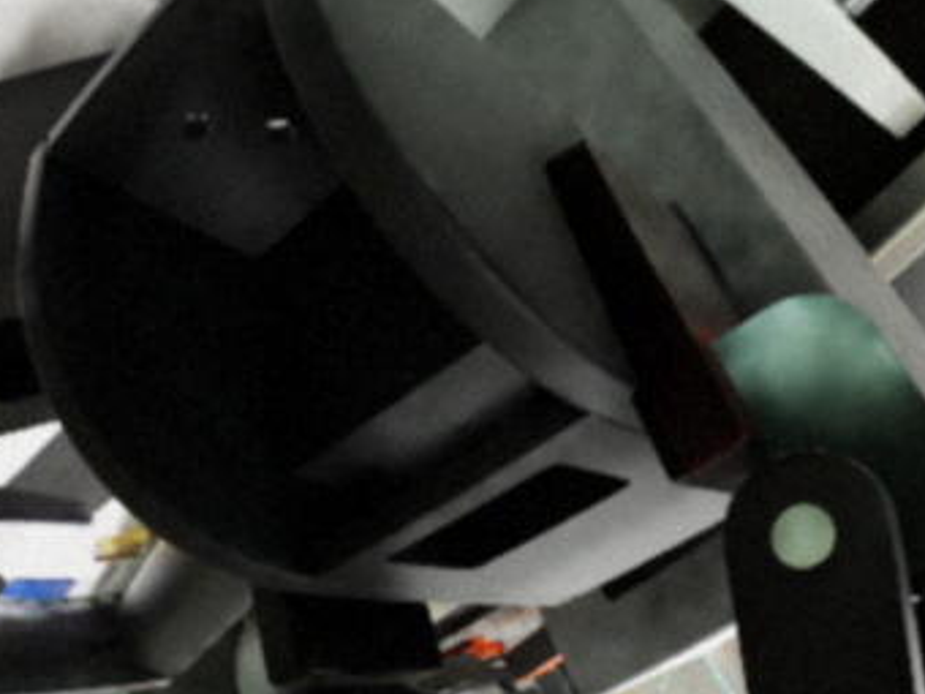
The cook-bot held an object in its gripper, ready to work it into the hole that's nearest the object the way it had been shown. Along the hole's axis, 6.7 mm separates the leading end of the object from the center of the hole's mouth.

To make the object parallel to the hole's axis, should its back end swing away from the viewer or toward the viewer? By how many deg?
8° away
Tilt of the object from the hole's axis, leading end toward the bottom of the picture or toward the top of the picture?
Down
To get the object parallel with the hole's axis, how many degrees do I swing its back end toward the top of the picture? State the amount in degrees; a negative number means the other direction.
-11
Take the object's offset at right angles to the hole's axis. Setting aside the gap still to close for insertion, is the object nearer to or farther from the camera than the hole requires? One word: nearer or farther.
nearer
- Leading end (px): (620, 411)
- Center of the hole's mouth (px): (641, 406)
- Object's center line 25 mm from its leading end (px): (525, 373)
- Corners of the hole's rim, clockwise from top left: (496, 368), (674, 197), (837, 450), (609, 603)
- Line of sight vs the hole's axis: 36°
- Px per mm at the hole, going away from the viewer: 5.1
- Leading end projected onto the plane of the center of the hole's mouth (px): (646, 411)
